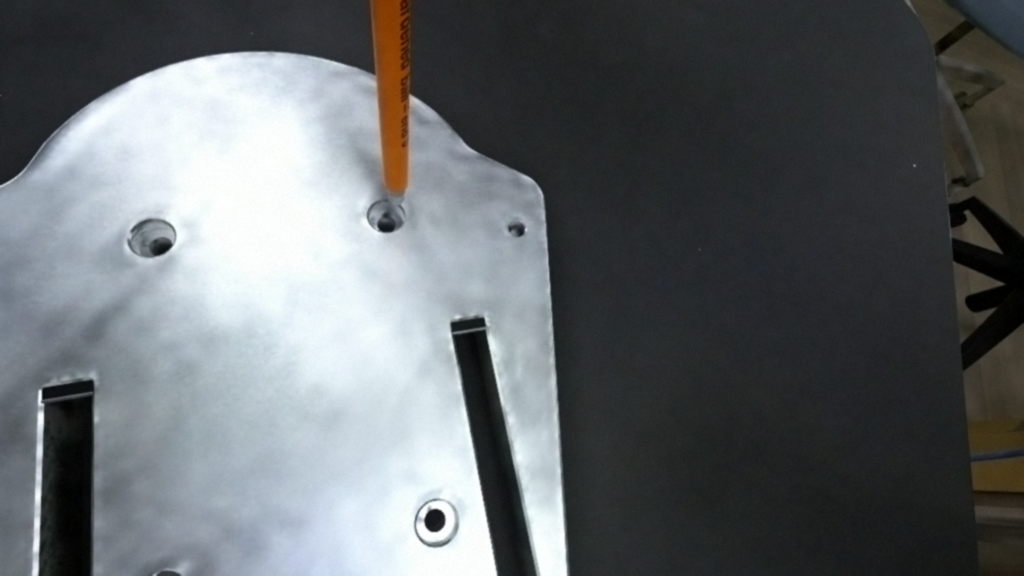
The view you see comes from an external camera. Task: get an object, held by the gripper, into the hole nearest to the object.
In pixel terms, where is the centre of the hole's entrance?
[386, 216]
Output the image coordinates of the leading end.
[396, 200]
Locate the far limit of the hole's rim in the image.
[386, 200]
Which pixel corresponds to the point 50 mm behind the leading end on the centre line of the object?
[393, 99]
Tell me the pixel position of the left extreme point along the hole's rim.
[368, 215]
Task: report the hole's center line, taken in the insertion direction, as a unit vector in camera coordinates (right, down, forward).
[-0.23, 0.33, 0.92]
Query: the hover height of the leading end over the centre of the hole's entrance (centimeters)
0.5 cm
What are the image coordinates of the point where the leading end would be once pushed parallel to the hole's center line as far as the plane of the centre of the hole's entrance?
[396, 208]
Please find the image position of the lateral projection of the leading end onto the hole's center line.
[386, 208]
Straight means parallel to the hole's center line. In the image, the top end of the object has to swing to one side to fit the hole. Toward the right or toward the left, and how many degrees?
Toward the right, 1.8°
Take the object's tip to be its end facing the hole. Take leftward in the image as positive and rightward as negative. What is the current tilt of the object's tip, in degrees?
-1.8°
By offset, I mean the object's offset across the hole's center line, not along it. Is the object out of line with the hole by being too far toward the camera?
No
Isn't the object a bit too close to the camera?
No
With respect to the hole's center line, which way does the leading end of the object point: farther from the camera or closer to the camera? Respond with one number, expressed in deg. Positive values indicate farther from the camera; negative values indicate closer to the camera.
-1.2
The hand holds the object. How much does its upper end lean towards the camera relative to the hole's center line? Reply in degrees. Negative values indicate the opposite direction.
-1.2
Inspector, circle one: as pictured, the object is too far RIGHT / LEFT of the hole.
Right
